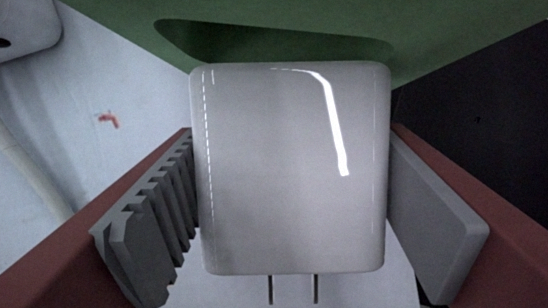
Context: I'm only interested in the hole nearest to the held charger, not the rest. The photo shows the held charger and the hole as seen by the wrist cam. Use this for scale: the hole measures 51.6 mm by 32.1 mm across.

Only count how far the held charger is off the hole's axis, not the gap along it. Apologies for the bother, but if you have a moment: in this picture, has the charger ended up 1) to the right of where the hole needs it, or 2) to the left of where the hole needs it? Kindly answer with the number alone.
1

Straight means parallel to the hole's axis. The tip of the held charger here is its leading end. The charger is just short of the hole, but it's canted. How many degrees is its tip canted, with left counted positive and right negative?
+7°

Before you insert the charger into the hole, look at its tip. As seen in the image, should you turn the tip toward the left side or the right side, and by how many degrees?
The right side, 7 degrees

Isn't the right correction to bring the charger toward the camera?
Yes

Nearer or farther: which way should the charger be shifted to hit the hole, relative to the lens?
Nearer

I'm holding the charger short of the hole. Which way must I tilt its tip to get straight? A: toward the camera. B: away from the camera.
A

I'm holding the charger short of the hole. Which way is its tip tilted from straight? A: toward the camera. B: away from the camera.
B
